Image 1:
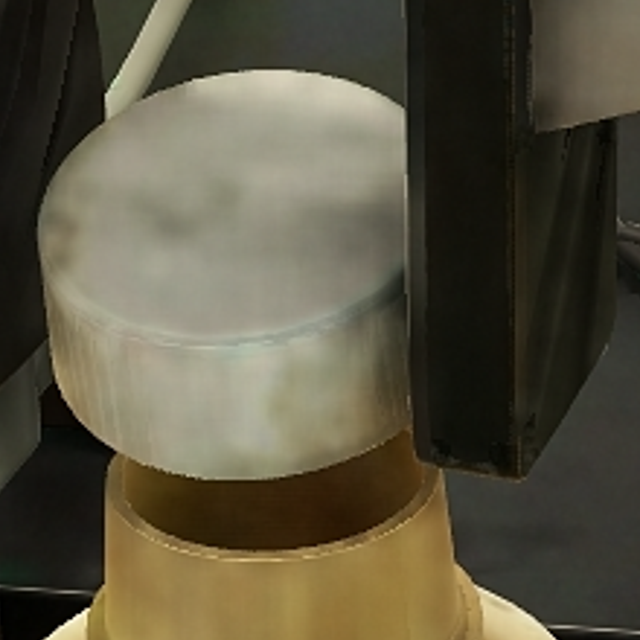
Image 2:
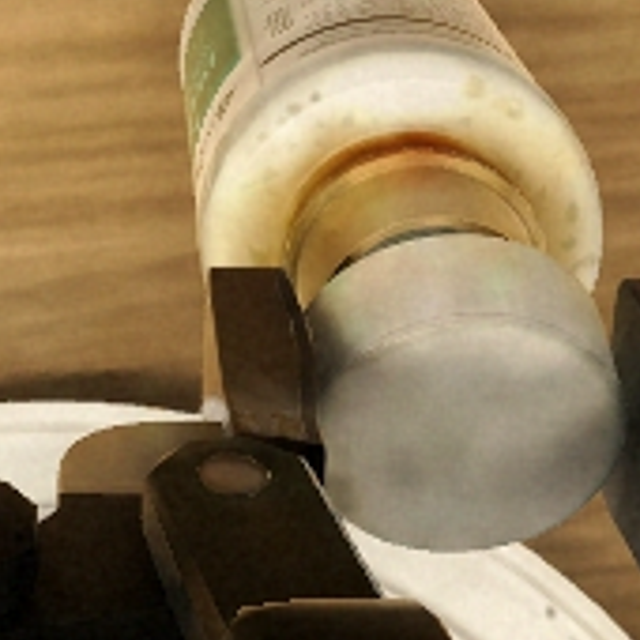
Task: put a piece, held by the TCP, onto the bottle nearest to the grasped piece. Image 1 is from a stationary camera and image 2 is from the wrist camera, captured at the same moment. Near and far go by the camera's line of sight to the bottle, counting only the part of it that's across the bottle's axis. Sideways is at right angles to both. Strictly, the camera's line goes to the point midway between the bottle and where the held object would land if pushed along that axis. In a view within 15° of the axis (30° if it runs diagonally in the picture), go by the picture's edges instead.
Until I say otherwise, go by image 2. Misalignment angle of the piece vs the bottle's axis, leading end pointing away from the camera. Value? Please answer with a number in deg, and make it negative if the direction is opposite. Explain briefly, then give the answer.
If it were straight, the piece would be seen about 27° from end-on
It's seen about 42° from end-on
Its tail end leans 42 - 27 = 15° away from the camera, so its leading end points towards the camera
Final answer: -15
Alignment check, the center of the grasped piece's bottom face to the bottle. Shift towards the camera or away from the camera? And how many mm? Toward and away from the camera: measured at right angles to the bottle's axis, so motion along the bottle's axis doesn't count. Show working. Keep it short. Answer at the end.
Image 2: leading end at [443, 354], bottle at [434, 327]
Image 1: leading end at [262, 333], bottle at [273, 469]
Let g be the gap along the axis, d the offset away from image 2's camera, and s the offset to the right in image 2
s ≈ 0.0 mm
In image 2 it looks 2.5 mm out along the axis: 0.44 g + 0.9 d = 2.5
In image 1 it looks 8.9 mm out along the axis: 0.87 g - 0.5 d = 8.9
Solving: g = 9.2 mm, d = -1.7 mm
Final answer: away, 1.7 mm
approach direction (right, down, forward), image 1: [0.10, 0.90, 0.42]
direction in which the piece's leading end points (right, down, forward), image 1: [0.18, 0.76, 0.62]
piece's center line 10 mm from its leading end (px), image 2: [464, 433]
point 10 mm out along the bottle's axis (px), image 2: [452, 375]
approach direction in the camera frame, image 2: [0.03, -0.25, 0.97]
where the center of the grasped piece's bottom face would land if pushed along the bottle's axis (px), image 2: [427, 310]
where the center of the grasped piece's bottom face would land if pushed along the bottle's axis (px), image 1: [271, 456]
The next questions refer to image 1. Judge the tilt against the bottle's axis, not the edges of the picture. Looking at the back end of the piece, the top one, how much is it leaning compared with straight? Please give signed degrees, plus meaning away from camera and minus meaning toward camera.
-15°
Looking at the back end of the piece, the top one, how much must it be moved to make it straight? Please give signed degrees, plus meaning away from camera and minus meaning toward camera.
+15°
